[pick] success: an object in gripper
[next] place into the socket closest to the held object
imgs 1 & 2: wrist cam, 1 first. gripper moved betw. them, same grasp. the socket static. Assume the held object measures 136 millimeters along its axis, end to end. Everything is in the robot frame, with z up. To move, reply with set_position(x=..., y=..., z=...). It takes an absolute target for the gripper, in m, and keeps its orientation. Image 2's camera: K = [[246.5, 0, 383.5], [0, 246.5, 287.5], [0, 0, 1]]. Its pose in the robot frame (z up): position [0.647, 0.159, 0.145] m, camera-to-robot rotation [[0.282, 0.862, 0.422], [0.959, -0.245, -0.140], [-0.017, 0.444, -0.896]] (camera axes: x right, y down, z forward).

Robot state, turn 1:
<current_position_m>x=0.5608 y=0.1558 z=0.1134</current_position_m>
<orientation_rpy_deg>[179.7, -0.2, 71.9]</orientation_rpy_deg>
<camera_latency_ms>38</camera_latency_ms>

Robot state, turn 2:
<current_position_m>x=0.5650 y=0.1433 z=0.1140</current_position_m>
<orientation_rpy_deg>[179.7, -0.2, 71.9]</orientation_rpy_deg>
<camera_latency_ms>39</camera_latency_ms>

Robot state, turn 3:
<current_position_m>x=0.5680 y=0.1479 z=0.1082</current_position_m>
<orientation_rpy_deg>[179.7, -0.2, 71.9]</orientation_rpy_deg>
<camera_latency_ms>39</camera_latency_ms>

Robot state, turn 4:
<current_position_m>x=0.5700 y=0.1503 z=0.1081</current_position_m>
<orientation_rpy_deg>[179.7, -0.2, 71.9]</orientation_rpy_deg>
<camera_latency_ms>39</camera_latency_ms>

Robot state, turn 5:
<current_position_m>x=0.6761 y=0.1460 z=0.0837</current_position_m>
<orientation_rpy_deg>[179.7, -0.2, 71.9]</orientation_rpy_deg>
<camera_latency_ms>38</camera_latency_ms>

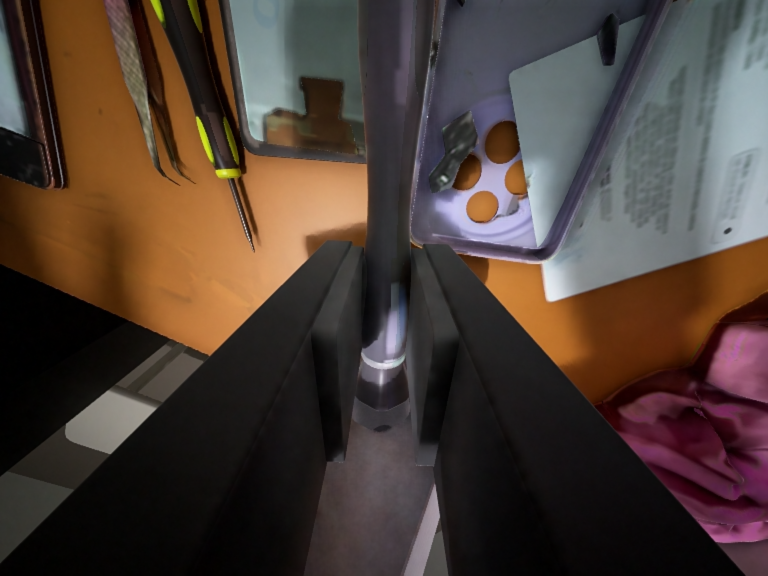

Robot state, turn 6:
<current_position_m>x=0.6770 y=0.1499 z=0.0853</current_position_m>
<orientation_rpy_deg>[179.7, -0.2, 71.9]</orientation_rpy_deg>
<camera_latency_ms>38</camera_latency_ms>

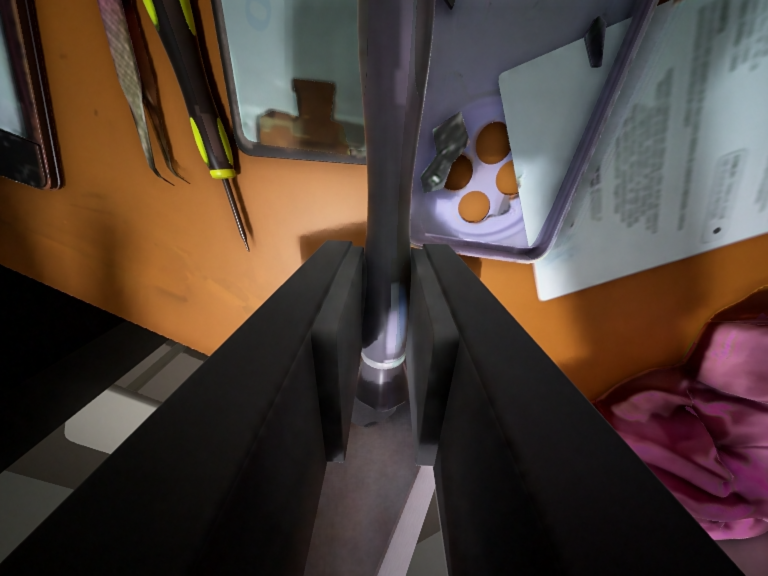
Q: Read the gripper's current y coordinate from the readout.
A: 0.1499 m
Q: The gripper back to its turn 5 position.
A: set_position(x=0.6761, y=0.1460, z=0.0837)
